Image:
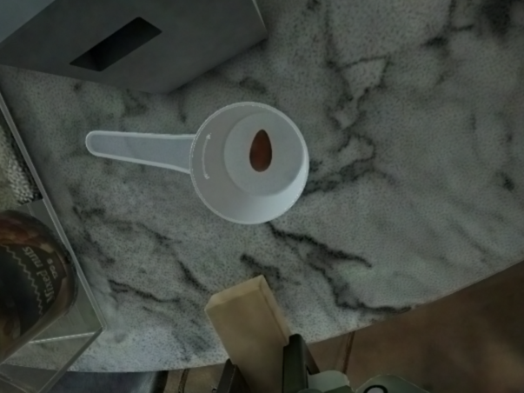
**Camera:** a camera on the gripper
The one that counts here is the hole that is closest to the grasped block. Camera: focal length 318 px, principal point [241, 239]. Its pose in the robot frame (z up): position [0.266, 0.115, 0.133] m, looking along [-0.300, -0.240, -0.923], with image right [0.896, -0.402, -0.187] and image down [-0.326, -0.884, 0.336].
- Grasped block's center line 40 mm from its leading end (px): [276, 374]
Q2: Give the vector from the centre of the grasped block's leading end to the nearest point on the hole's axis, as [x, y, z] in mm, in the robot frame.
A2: [4.2, 0.0, 9.3]
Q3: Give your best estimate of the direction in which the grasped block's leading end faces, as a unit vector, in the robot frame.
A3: [-0.06, 0.99, -0.09]
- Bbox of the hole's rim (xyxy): [67, 16, 163, 72]
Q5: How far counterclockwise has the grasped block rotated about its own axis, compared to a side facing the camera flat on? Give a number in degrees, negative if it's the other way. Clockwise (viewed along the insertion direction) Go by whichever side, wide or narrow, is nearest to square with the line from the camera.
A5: +18
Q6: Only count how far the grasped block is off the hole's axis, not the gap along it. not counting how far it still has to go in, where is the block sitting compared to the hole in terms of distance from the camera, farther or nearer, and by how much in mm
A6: farther, 10.2 mm
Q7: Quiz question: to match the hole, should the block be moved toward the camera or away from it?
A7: Toward it
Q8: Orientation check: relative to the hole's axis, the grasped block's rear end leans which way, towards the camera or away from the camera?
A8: Towards
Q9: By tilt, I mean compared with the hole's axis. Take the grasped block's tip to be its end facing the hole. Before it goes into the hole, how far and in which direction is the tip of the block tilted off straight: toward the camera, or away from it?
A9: 6° away from the camera
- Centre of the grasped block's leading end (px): [233, 290]
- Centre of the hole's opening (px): [117, 47]
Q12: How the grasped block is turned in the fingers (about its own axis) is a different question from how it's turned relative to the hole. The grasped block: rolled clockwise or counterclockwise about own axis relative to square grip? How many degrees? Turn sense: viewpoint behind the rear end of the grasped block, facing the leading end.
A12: 0 deg
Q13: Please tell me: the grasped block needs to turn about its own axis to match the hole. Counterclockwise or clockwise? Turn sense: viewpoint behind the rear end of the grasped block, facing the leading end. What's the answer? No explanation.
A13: Counterclockwise
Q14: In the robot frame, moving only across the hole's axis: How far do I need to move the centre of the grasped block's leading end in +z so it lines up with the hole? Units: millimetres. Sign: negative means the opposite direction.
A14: +9.3
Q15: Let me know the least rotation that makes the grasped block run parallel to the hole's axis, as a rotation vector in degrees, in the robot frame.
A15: [5, 0, -3]
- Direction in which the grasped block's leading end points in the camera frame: [-0.43, -0.89, -0.14]
